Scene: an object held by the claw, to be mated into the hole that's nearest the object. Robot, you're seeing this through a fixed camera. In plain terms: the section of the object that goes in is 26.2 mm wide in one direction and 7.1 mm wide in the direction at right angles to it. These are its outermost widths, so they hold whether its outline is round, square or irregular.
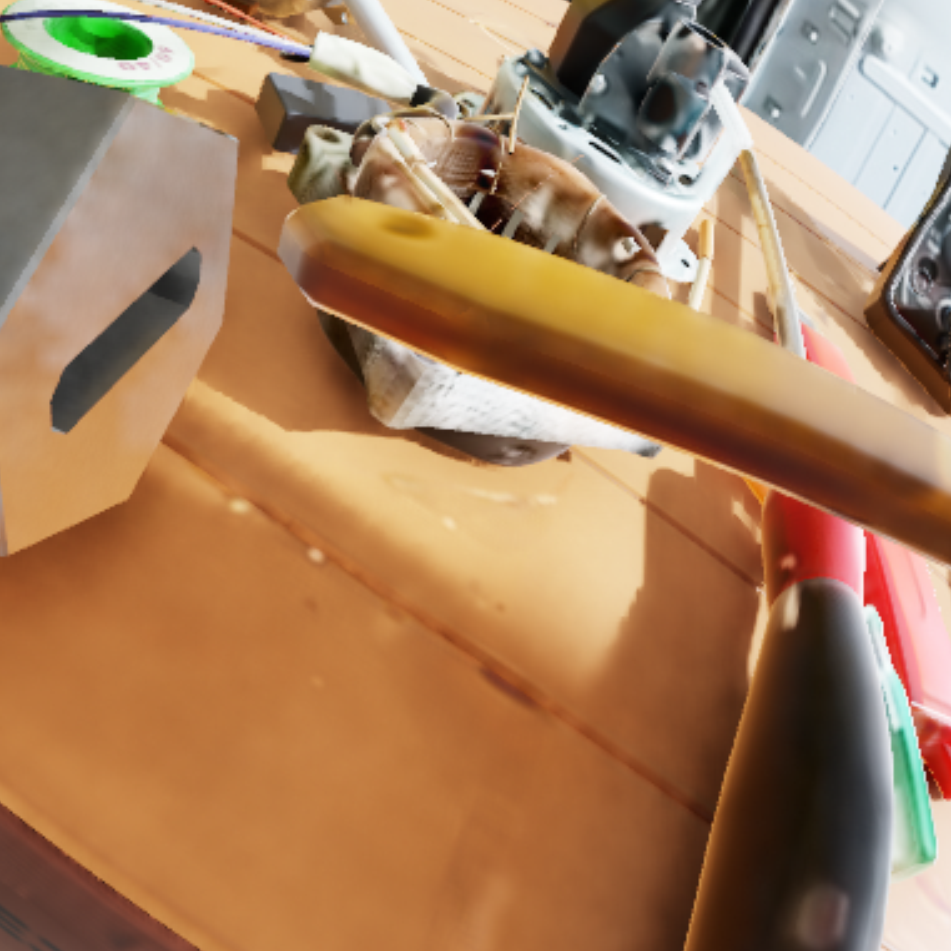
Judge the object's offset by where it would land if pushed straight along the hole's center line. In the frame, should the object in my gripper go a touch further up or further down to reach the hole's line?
down
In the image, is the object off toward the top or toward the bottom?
Top
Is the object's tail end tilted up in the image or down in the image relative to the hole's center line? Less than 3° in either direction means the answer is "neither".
neither
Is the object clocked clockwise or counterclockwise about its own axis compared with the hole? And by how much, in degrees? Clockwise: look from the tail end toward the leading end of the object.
13° clockwise
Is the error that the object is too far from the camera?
Yes
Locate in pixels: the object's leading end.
[288, 226]
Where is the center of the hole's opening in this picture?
[134, 334]
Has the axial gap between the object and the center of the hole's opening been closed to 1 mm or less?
no
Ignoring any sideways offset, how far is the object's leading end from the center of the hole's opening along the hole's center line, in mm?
7 mm
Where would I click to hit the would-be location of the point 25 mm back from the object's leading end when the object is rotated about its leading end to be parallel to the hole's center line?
[513, 309]
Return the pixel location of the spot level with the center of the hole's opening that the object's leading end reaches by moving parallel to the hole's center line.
[228, 206]
